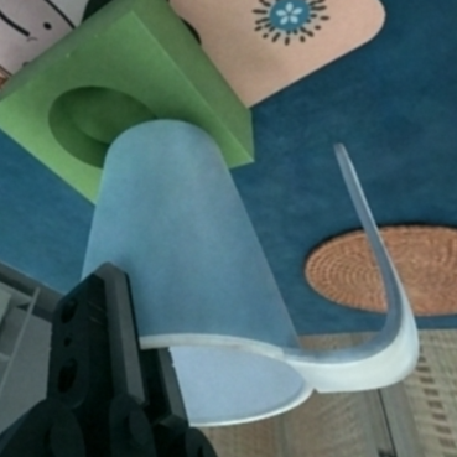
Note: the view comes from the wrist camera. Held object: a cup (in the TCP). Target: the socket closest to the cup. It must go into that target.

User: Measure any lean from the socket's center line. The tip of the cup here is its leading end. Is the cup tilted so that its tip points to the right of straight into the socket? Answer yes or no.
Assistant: no
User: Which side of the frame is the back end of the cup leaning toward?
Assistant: Right
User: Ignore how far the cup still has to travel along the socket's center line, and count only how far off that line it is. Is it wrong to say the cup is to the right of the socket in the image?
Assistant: No
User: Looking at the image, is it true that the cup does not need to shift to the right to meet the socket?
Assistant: Yes
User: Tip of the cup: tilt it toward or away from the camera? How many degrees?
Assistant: Toward, 9°
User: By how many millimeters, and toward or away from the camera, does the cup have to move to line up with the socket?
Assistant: 2.3 mm toward the camera.
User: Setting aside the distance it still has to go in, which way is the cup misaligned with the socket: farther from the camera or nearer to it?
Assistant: Farther
